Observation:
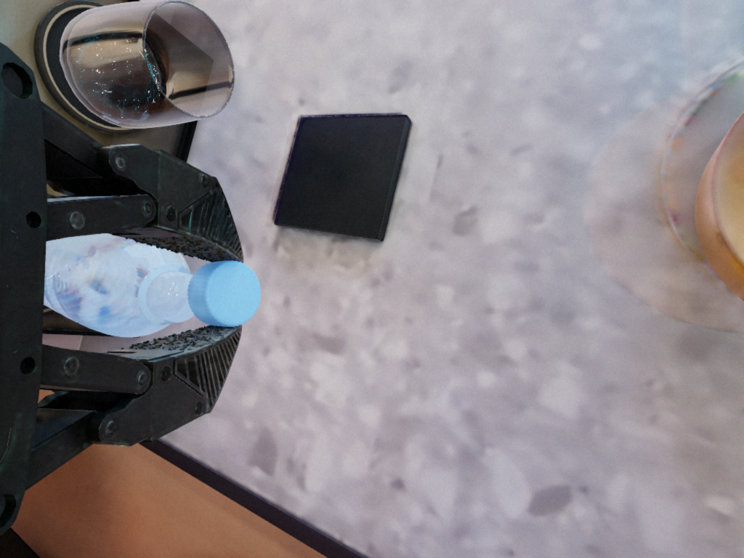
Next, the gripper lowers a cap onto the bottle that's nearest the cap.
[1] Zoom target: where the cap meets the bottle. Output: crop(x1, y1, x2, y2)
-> crop(130, 210, 260, 340)
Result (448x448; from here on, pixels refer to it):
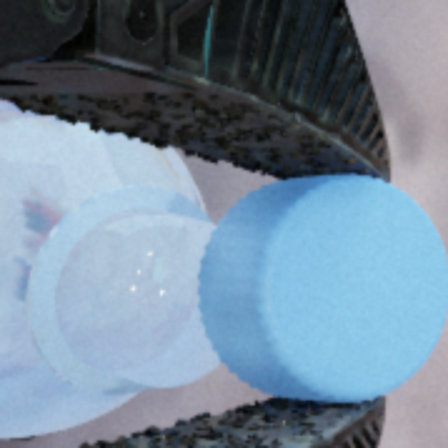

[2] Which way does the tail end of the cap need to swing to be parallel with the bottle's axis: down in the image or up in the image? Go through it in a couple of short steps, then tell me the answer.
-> Leading end at [301, 288]
10 mm back along its center line: [345, 288]
If it were straight, that would be at [351, 301]
The difference has a component of 11.4 px up in the image
At about 7.53 px/mm, that's 11.4 / 7.53 = 1.5 mm
Its tail end leans asin(1.5 / 10) = 9° that way, so its leading end points down in the image
Final answer: Down

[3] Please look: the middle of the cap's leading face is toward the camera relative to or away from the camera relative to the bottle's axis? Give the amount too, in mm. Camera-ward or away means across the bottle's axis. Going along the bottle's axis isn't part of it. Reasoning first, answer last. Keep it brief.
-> Leading end at [301, 288], bottle at [179, 303]
Gap along the axis ≈ 25.5 mm
Pushed straight on, it lands at [182, 256]
Its miss has a component of 13.5 px toward the camera
Scale that way ≈ 5.88 px/mm
Offset = 13.5 / 5.88 = 2.3 mm
Final answer: Toward, 2.3 mm

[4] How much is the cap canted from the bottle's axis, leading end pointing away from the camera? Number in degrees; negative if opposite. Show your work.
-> If it were straight, the cap would be seen about 42° from end-on
It's seen about 34° from end-on
Its tail end leans 42 - 34 = 8° toward the camera, so its leading end points away from the camera
Final answer: +8

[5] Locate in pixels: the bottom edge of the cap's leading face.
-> [274, 397]

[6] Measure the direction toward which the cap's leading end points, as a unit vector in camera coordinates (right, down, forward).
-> [-0.82, 0.02, 0.57]

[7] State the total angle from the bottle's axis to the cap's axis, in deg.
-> 12 degrees
